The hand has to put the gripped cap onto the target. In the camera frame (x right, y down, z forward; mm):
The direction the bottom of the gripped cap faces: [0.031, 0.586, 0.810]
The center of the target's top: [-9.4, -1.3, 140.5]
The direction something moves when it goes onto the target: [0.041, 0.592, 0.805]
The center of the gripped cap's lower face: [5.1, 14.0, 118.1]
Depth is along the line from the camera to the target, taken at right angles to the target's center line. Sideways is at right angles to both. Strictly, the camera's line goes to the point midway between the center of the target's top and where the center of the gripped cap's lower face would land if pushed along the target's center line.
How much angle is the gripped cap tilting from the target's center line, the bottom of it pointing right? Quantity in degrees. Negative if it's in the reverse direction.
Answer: -1
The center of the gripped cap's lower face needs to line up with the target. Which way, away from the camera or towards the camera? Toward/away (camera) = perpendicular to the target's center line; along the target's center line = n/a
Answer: away
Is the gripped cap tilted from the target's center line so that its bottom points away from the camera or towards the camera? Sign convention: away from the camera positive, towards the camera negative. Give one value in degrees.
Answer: 1
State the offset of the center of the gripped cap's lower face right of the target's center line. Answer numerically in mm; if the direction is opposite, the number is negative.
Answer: 12.5
